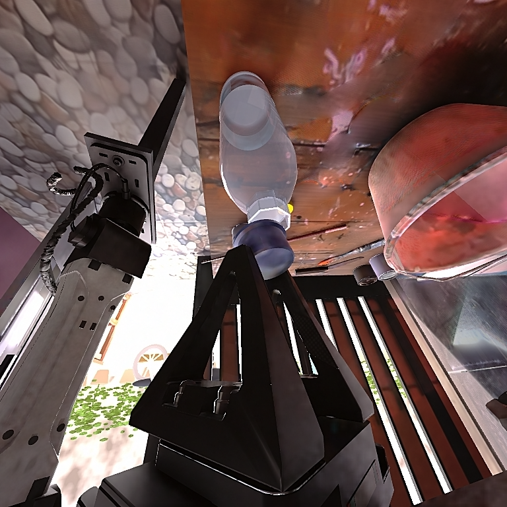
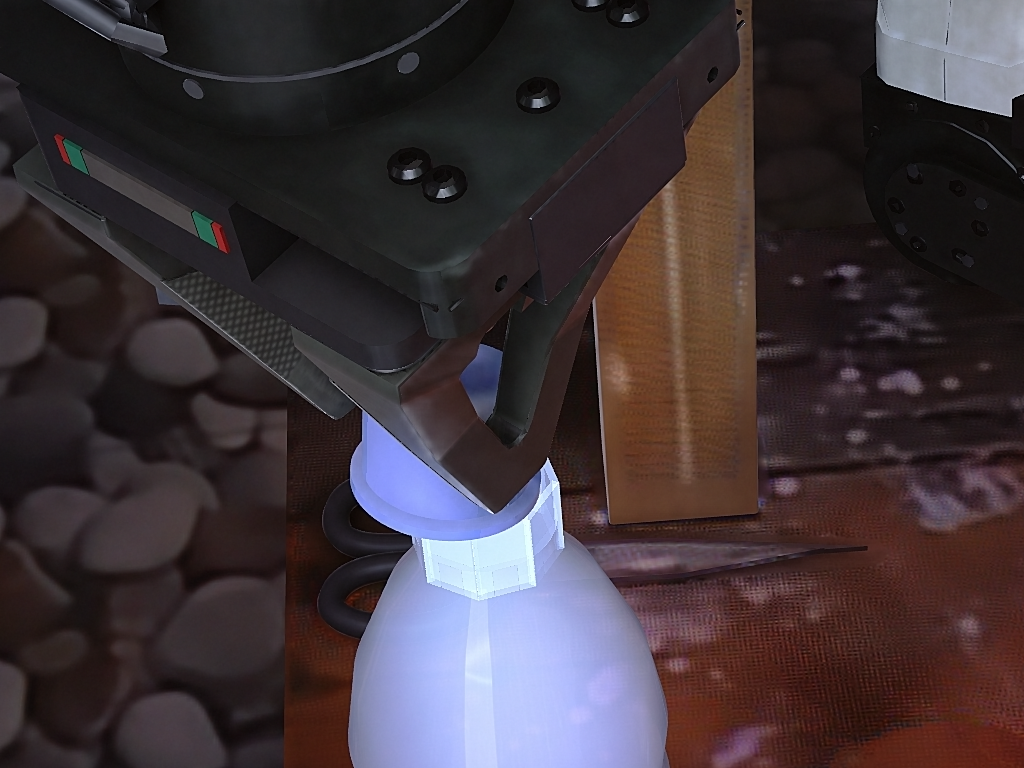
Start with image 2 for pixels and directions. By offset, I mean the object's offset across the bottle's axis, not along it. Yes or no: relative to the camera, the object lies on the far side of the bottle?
No
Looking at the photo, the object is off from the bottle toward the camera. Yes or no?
Yes
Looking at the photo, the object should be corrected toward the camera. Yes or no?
No
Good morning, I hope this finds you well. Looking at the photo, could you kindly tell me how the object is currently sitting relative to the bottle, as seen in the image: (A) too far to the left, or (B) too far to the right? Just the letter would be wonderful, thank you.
A
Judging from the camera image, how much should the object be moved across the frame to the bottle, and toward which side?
6.3 mm toward the right
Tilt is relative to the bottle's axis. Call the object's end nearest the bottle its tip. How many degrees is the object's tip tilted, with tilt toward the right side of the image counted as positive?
-9°
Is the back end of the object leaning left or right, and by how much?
Right, 9°
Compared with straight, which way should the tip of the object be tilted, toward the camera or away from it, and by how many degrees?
Away from the camera, 4°
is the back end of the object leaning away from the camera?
yes
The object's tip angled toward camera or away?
toward
